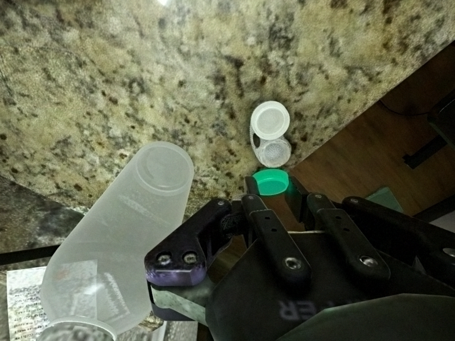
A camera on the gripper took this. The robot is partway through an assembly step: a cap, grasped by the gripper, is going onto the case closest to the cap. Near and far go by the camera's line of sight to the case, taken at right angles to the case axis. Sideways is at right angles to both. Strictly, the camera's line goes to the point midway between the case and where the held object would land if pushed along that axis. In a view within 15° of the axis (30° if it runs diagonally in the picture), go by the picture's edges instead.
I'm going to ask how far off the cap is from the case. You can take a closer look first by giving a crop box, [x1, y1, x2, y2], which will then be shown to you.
[200, 100, 300, 200]
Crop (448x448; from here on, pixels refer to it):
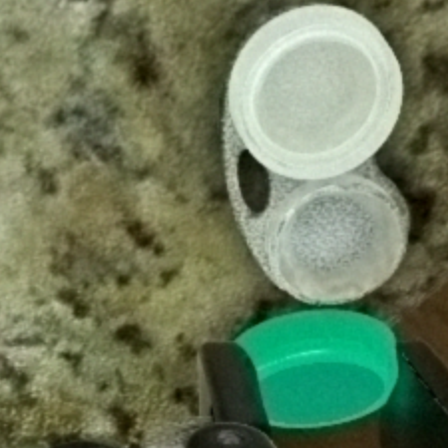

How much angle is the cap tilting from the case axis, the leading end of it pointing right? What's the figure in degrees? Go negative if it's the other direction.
11

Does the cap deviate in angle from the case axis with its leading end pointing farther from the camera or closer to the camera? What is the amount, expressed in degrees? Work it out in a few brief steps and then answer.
Leading end at (309, 353)
10 mm back along its center line: (316, 401)
If it were straight, that would be at (320, 385)
The difference has a component of 17.4 px farther from the camera
At about 4.42 px/mm, that's 17.4 / 4.42 = 3.9 mm
Its tail end leans asin(3.9 / 10) = 23° that way, so its leading end points closer to the camera
Answer: closer, 23 deg

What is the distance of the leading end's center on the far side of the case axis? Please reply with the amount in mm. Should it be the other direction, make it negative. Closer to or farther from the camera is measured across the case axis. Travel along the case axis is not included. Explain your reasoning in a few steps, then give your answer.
Leading end at (309, 353), case at (338, 247)
Gap along the axis ≈ 24.3 mm
Pushed straight on, it lands at (286, 287)
Its miss has a component of 17.4 px farther from the camera
Scale that way ≈ 4.14 px/mm
Offset = 17.4 / 4.14 = 4.2 mm
Answer: 4.2

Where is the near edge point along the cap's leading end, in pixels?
(282, 314)

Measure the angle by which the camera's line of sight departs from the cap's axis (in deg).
61 deg

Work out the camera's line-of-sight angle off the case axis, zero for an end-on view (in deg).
31 deg

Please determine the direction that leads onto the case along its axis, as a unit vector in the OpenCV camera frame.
[-0.02, -0.53, 0.85]
